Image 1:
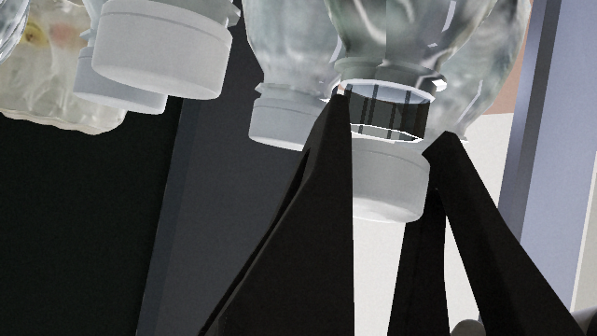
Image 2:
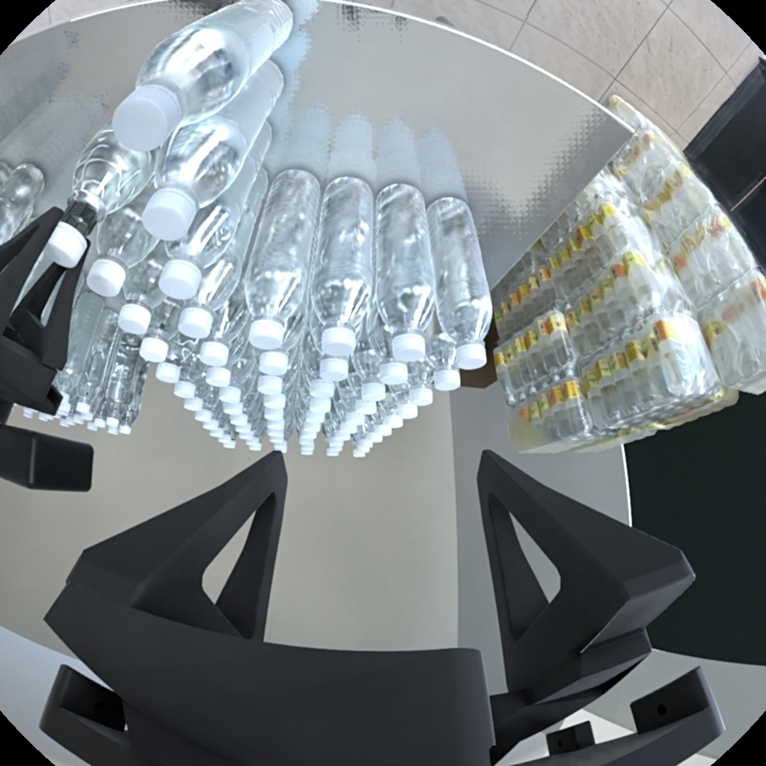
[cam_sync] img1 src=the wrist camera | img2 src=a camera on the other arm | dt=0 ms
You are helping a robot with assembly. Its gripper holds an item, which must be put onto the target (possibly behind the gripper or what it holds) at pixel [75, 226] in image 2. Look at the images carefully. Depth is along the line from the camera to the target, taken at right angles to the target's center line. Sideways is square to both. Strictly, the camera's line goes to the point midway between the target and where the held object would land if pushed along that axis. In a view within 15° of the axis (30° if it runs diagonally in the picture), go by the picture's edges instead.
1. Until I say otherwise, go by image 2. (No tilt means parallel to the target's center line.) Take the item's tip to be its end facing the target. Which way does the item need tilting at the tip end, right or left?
Left
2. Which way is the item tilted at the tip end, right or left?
Right
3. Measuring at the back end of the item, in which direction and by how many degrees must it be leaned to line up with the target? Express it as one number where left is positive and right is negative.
-3°
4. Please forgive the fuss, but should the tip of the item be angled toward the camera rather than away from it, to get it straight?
No
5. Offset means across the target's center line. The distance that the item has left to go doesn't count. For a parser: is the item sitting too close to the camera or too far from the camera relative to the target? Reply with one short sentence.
It is too far from the camera.
